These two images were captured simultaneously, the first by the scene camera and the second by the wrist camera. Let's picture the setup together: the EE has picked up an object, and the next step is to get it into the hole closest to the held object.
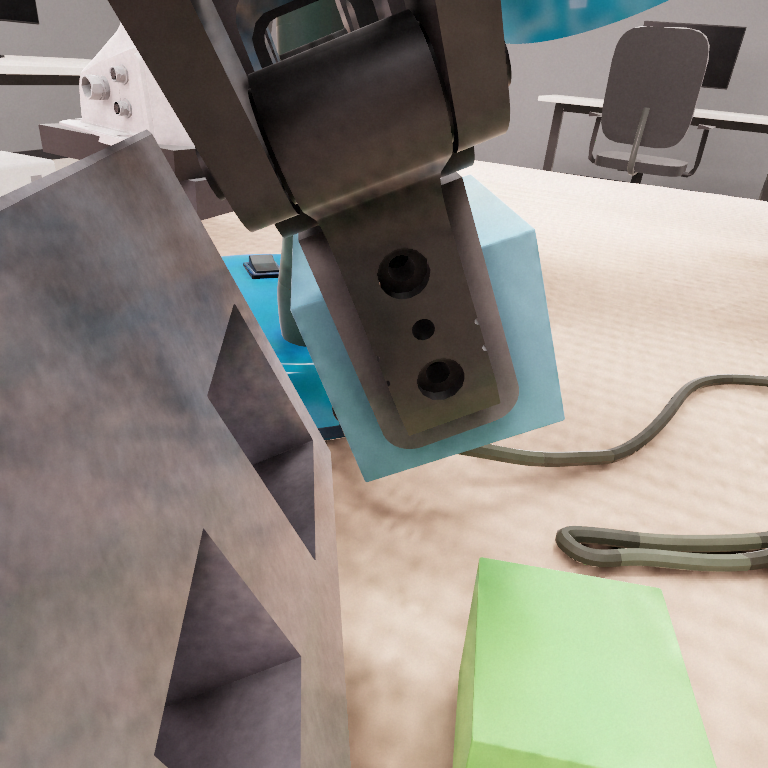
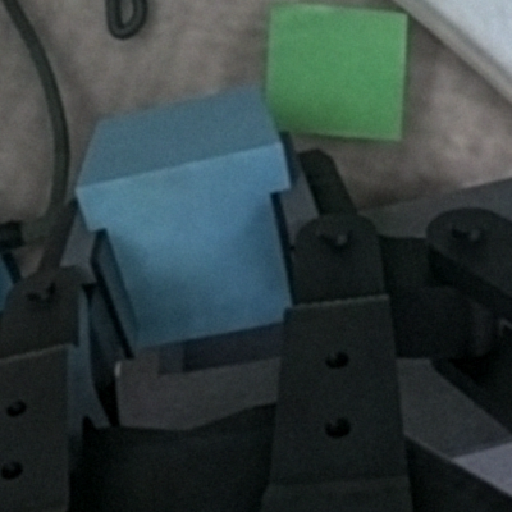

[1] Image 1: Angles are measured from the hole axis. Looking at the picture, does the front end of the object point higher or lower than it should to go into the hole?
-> higher
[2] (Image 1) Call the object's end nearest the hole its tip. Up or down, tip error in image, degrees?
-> Up 4°
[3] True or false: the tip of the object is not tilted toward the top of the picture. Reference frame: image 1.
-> False
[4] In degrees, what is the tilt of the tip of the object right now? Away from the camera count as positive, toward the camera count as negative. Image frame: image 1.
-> -2°
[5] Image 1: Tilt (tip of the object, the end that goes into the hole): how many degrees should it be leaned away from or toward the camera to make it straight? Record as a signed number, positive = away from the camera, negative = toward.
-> 2°
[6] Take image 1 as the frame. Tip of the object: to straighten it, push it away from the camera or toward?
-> Away
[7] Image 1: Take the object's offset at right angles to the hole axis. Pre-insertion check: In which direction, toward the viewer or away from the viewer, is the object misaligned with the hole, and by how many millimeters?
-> Toward the viewer, 1.4 mm
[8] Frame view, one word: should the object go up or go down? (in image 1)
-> down
